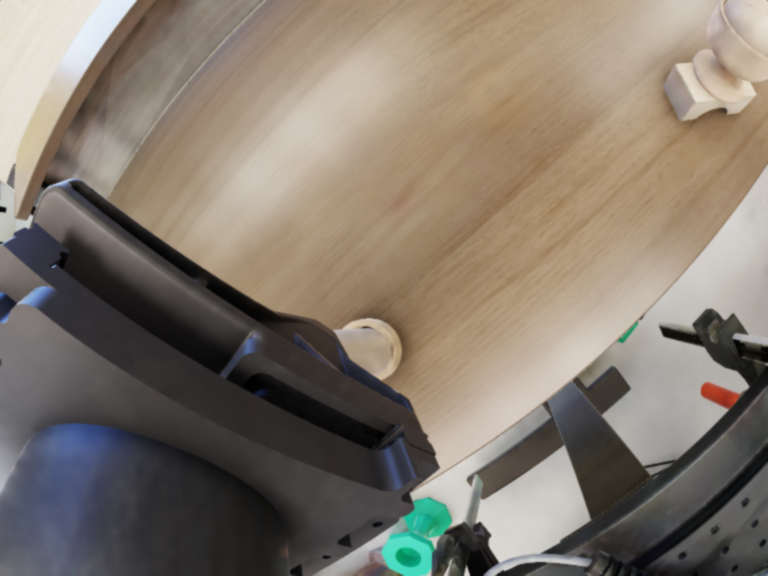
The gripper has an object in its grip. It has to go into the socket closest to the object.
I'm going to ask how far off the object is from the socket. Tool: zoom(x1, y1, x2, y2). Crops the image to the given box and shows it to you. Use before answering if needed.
zoom(320, 300, 430, 410)
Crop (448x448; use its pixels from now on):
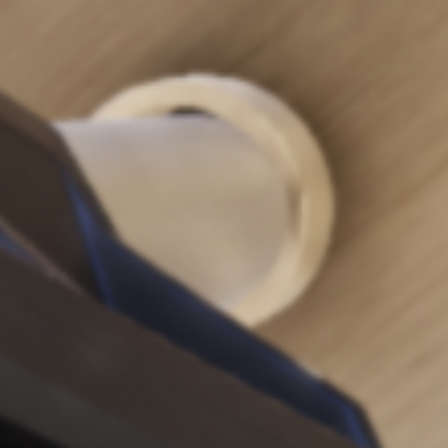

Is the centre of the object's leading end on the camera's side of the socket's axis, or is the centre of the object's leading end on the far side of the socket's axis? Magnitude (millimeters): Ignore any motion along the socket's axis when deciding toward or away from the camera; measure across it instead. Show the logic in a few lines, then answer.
Leading end at (196,212), socket at (176,213)
Gap along the axis ≈ 0.5 mm
Pushed straight in, it lands at (198,212)
Its miss has a component of 21.2 px towards the camera
Scale that way ≈ 6.11 px/mm
Offset = 21.2 / 6.11 = 3.5 mm
Answer: 3.5 mm to the camera's side

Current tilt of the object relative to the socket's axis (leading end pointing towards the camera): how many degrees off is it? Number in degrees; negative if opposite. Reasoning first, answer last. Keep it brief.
If it were straight, the object would be seen about 23° from end-on
It's seen about 22° from end-on
Its rear end leans 23 - 22 = 1° towards the camera, so its leading end points away from the camera
Answer: -1
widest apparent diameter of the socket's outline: 215 px
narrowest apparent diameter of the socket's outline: 195 px
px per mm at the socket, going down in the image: 6.6
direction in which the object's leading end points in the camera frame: [0.33, 0.08, 0.94]
